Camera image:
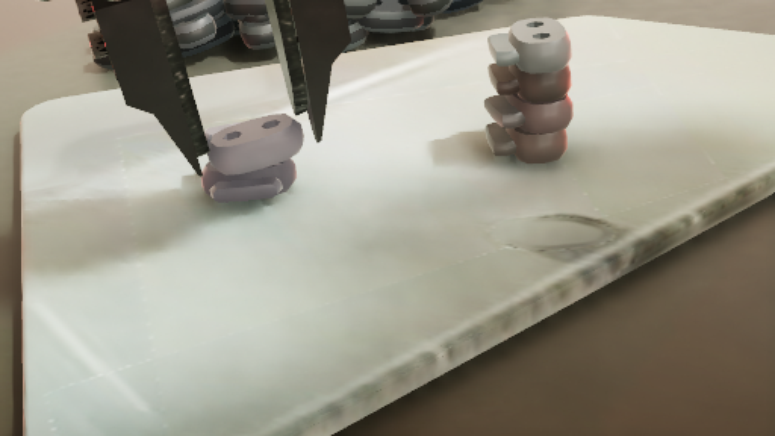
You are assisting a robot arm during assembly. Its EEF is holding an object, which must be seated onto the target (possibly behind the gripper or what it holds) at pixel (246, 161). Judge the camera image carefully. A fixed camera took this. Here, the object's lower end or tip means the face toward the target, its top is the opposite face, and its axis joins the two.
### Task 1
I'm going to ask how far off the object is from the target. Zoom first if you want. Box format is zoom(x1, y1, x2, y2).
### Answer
zoom(150, 70, 340, 260)
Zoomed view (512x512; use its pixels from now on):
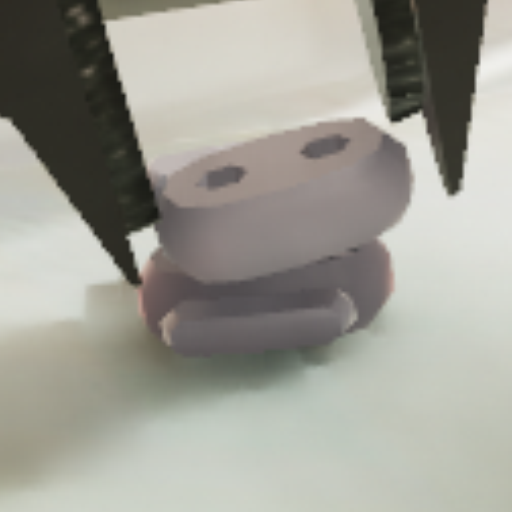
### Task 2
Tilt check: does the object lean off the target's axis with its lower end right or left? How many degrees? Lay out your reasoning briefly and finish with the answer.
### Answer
Lower end at [294, 237]
10 mm back along its center line: [265, 132]
If it were straight, that would be at [279, 127]
The difference has a component of 14.8 px left
At about 11.92 px/mm, that's 14.8 / 11.92 = 1.2 mm
Its top leans asin(1.2 / 10) = 7° that way, so its lower end points right
Answer: right, 7 deg
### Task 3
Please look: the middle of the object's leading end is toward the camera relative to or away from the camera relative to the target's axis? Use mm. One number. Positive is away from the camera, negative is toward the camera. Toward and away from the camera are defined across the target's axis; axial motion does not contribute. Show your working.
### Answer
Lower end at [294, 237], target at [260, 245]
Gap along the axis ≈ 2.6 mm
Pushed straight on, it lands at [298, 265]
Its miss has a component of 24.9 px toward the camera
Scale that way ≈ 4.25 px/mm
Offset = 24.9 / 4.25 = 5.9 mm
Answer: -5.9
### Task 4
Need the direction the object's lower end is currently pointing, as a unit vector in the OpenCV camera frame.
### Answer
[0.21, 0.86, 0.46]
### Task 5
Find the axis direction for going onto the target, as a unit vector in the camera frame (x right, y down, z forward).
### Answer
[0.10, 0.91, 0.40]
